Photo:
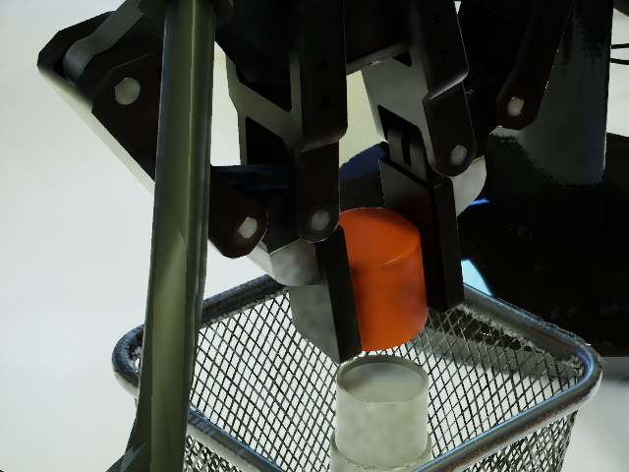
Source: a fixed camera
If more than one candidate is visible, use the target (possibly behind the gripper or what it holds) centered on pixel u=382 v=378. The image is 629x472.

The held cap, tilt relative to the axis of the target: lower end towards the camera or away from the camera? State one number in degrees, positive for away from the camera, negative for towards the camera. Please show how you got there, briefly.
Lower end at (373, 318)
20 mm back along its center line: (366, 253)
If it were straight, that would be at (374, 248)
The difference has a component of 4.7 px towards the camera
At about 1.91 px/mm, that's 4.7 / 1.91 = 2.5 mm
Its back end leans asin(2.5 / 20) = 7° that way, so its lower end points away from the camera
Final answer: 7

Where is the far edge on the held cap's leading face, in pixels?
(373, 285)

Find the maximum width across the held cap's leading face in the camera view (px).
109

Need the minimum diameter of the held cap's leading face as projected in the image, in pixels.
66

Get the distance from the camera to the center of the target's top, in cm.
44.7 cm

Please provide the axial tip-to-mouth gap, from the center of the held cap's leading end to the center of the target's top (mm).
18.6

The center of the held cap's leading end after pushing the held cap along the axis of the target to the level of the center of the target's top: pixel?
(372, 380)

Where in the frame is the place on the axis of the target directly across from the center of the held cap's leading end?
(384, 316)
